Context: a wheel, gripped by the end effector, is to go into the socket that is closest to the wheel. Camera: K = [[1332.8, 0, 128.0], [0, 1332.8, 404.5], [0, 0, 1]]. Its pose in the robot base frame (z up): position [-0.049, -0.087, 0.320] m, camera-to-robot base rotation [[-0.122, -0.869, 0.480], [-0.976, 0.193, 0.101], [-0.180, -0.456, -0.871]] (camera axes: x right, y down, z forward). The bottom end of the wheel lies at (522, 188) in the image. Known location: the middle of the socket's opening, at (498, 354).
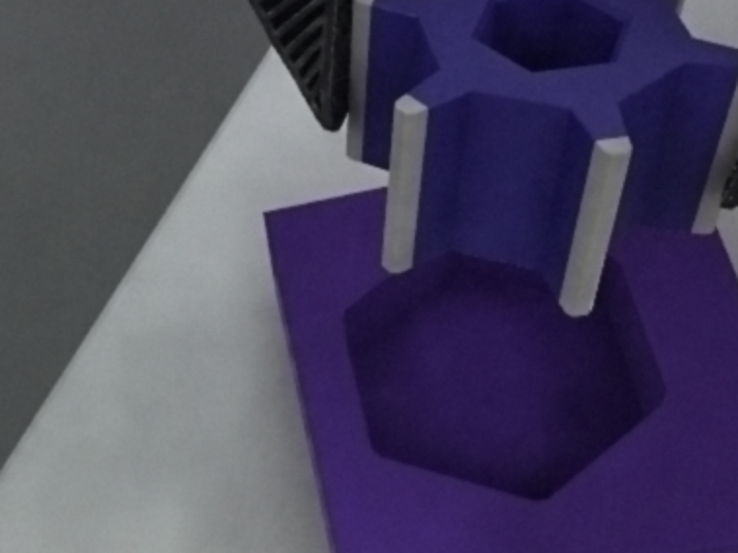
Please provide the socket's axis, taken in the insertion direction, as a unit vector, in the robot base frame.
[0.00, 0.00, -1.00]

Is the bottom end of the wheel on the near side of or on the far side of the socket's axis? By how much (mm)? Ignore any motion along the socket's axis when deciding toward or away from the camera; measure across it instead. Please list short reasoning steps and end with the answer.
Bottom at (522, 188), socket at (498, 354)
Gap along the axis ≈ 57.0 mm
Pushed straight in, it lands at (503, 334)
Its miss has a component of 20.6 px to the far side
Scale that way ≈ 3.73 px/mm
Offset = 20.6 / 3.73 = 5.5 mm
Final answer: 5.5 mm to the far side

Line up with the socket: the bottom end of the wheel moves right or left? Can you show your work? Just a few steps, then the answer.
Bottom at (522, 188), socket at (498, 354)
Gap along the axis ≈ 57.0 mm
Pushed straight in, it lands at (503, 334)
Its miss has a component of 3.2 px right
Scale that way ≈ 4.45 px/mm
Offset = 3.2 / 4.45 = 0.7 mm
Final answer: Left

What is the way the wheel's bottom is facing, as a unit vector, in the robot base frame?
[-0.22, 0.12, -0.97]

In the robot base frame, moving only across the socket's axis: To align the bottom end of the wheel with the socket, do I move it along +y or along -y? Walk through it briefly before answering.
Move right ≈ -0.7 mm, along [-0.35, -0.94, 0.00]
Move to the far side ≈ -5.5 mm, along [0.94, -0.35, 0.00]
y: -0.7 × -0.94 + -5.5 × -0.35 = 2.6 mm
Final answer: +y

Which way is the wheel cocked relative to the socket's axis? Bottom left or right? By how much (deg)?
2° left

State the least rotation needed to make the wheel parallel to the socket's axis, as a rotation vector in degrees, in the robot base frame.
[-7, -12, 0]

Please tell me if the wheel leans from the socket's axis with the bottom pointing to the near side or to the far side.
Near side

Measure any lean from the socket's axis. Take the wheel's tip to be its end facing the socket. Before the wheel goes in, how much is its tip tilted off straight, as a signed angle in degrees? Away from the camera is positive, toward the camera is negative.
-14°
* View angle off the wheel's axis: 50°
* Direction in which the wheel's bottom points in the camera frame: [0.08, 0.65, 0.75]
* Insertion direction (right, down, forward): [0.18, 0.46, 0.87]
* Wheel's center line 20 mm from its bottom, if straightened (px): (531, 123)
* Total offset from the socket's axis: 5.6 mm
